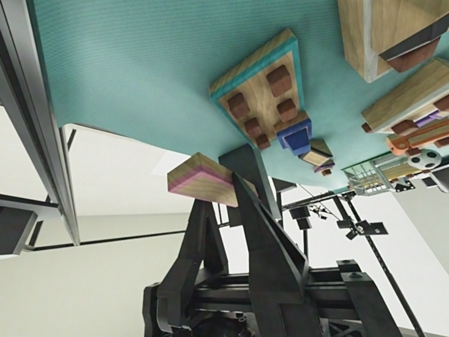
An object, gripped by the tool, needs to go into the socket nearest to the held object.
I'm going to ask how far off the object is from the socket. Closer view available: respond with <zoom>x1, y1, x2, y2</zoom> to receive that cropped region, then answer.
<zoom>180, 140, 290, 250</zoom>
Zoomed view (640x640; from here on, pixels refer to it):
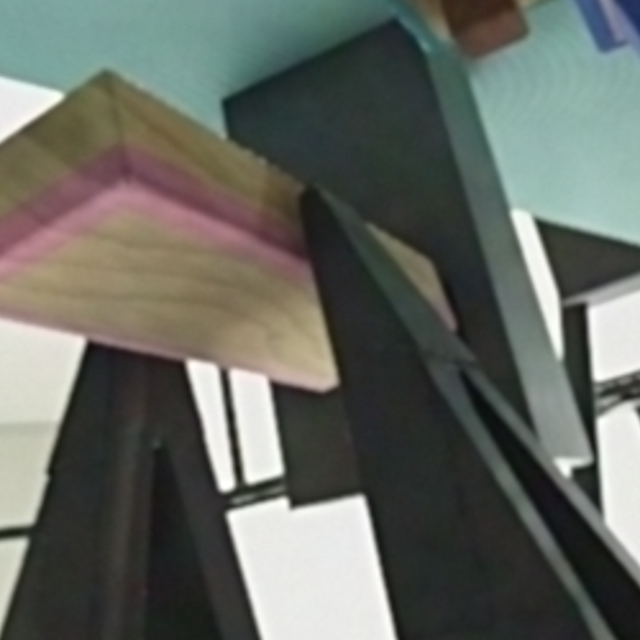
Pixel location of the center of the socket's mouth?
(381, 329)
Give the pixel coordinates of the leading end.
(375, 325)
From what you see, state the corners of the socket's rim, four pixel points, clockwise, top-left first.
(304, 310), (445, 264), (469, 351), (319, 392)
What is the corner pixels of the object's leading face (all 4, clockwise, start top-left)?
(299, 321), (430, 258), (460, 331), (321, 392)
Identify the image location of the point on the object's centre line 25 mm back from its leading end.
(315, 302)
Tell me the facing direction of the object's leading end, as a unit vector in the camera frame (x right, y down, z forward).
[0.53, 0.31, 0.79]
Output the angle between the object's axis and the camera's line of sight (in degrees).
26.4
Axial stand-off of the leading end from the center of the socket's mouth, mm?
8.3 mm
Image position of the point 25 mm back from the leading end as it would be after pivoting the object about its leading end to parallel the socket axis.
(317, 306)
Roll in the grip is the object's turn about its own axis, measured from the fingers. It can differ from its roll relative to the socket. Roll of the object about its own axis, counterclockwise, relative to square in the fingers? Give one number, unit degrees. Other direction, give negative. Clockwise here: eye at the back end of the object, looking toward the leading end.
6.9
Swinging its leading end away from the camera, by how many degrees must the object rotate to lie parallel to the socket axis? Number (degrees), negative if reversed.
1.4
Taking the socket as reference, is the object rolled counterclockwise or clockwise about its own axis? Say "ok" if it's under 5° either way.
counterclockwise
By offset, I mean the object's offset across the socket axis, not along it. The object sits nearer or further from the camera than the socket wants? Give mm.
Nearer, 2.2 mm.
